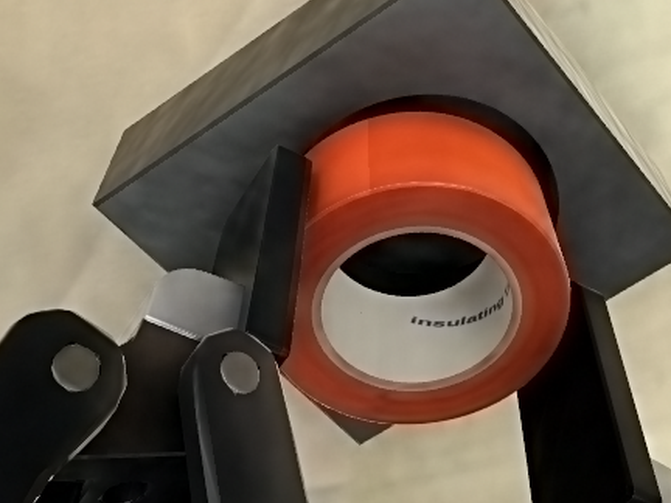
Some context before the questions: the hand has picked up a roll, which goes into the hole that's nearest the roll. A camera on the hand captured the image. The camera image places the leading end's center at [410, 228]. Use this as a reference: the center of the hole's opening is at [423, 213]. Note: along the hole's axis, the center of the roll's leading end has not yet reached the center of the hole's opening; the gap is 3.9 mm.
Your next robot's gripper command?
Move the roll 3 mm to the right. Then push it straight in.
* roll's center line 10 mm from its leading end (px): [413, 269]
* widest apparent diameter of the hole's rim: 275 px
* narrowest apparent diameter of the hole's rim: 223 px
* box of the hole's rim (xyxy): [284, 95, 559, 318]
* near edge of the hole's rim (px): [412, 95]
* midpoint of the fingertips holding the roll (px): [412, 240]
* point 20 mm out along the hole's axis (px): [432, 296]
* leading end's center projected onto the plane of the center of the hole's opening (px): [408, 213]
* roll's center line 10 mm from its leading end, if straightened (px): [413, 269]
